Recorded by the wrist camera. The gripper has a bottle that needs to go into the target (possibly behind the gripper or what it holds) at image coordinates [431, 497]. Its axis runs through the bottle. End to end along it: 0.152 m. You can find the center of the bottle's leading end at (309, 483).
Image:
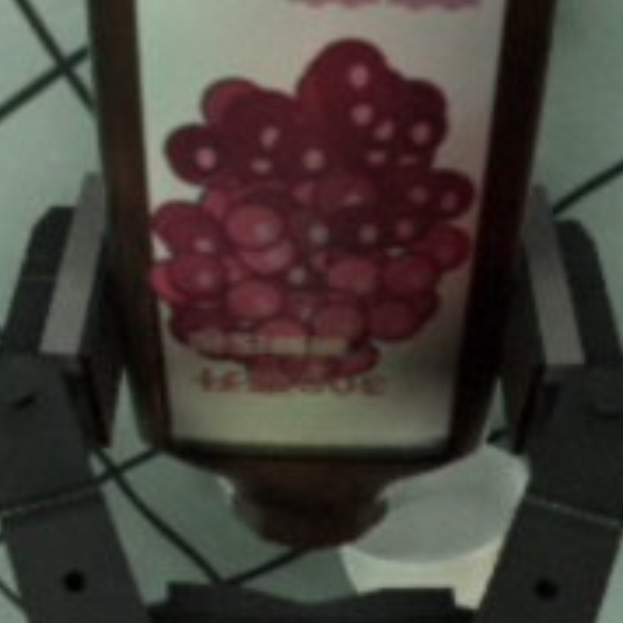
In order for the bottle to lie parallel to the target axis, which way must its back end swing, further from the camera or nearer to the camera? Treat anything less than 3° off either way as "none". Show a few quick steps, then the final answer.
If it were straight, the bottle would be seen about 54° from end-on
It's seen about 37° from end-on
Its back end leans 54 - 37 = 17° nearer to the camera, so its leading end points further from the camera
=> further
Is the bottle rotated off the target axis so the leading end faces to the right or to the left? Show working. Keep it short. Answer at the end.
Leading end at (309, 483)
50 mm back along its center line: (312, 291)
If it were straight, that would be at (247, 248)
The difference has a component of 56.8 px to the right
At about 6.18 px/mm, that's 56.8 / 6.18 = 9.2 mm
Its back end leans asin(9.2 / 50) = 11° that way, so its leading end points to the left
=> left
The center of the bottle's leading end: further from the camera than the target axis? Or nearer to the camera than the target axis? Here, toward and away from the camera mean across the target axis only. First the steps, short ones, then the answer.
Leading end at (309, 483), target at (431, 497)
Gap along the axis ≈ 6.3 mm
Pushed straight in, it lands at (316, 508)
Its miss has a component of 14.9 px further from the camera
Scale that way ≈ 3.16 px/mm
Offset = 14.9 / 3.16 = 4.7 mm
=> further
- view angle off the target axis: 52°
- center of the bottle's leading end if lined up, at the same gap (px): (425, 471)
